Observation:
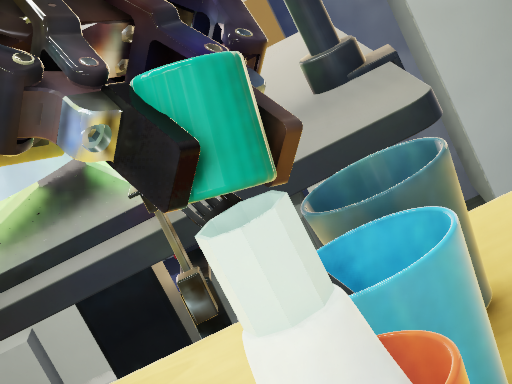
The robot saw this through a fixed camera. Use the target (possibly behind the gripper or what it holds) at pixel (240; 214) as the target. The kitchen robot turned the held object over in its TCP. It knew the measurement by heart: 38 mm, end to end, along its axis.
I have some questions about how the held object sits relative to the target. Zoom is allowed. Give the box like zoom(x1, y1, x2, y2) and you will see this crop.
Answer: zoom(70, 30, 340, 300)
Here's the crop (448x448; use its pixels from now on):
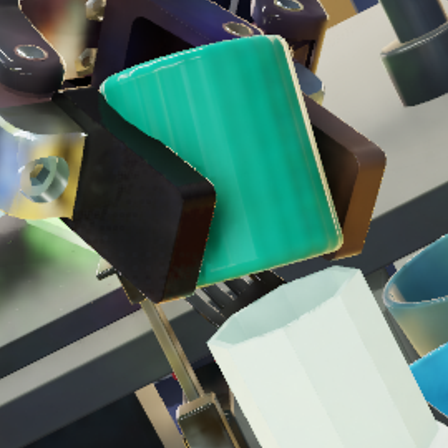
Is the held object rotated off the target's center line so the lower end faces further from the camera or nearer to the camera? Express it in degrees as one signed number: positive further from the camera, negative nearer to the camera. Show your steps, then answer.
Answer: If it were straight, the held object would be seen about 78° from end-on
It's seen about 89° from end-on
Its top leans 89 - 78 = 11° further from the camera, so its lower end points nearer to the camera
Answer: -11
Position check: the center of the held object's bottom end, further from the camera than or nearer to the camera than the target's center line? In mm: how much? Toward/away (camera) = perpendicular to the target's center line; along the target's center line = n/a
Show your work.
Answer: Lower end at [248, 273], target at [282, 306]
Gap along the axis ≈ 7.3 mm
Pushed straight on, it lands at [267, 310]
Its miss has a component of 2.9 px further from the camera
Scale that way ≈ 1.34 px/mm
Offset = 2.9 / 1.34 = 2.2 mm
Answer: Further, 2.2 mm
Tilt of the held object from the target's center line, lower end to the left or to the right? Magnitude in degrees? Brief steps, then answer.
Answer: Lower end at [248, 273]
30 mm back along its center line: [203, 105]
If it were straight, that would be at [168, 119]
The difference has a component of 37.5 px to the right
At about 5.88 px/mm, that's 37.5 / 5.88 = 6.4 mm
Its top leans asin(6.4 / 30) = 12° that way, so its lower end points to the left
Answer: Left, 12 degrees
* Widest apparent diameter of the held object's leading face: 200 px
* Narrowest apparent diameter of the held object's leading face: 2 px
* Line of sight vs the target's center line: 77 degrees
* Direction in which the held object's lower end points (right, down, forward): [0.26, 0.97, 0.02]
